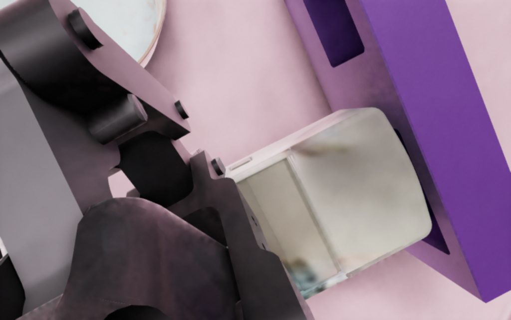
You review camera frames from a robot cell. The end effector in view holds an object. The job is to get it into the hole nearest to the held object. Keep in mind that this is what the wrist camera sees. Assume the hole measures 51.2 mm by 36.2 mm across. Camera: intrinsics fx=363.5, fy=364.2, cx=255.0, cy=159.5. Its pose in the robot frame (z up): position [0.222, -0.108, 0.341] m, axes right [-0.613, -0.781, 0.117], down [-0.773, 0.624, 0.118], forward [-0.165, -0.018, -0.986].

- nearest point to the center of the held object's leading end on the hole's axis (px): [395, 188]

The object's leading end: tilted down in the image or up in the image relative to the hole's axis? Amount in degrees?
0.4° up

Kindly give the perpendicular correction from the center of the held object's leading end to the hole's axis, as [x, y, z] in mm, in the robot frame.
[-13.2, 3.0, -8.0]
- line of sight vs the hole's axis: 69.4°
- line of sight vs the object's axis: 70.7°

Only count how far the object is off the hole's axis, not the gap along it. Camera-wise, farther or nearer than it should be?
Nearer

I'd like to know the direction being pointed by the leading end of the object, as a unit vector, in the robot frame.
[-0.20, -0.98, 0.03]
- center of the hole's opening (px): [400, 186]
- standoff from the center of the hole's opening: 2.2 mm

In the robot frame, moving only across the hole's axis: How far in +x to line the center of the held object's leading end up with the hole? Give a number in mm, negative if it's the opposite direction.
-13.2
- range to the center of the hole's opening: 15.8 cm

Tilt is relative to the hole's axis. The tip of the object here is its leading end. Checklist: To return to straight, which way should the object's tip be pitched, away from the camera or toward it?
The tip should be pitched 2.3° away from the camera.

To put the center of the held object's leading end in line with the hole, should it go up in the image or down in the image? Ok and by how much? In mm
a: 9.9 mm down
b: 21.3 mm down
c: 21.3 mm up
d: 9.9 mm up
a

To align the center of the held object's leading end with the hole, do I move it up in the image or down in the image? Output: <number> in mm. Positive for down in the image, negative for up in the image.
+9.9

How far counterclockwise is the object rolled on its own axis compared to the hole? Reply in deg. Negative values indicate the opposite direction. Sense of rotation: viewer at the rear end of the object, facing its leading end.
-0.7
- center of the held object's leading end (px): [392, 160]
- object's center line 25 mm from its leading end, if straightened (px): [333, 190]
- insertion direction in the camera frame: [0.90, -0.44, 0.05]
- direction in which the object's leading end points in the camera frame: [0.89, -0.45, 0.02]
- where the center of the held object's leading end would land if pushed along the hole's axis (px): [397, 158]
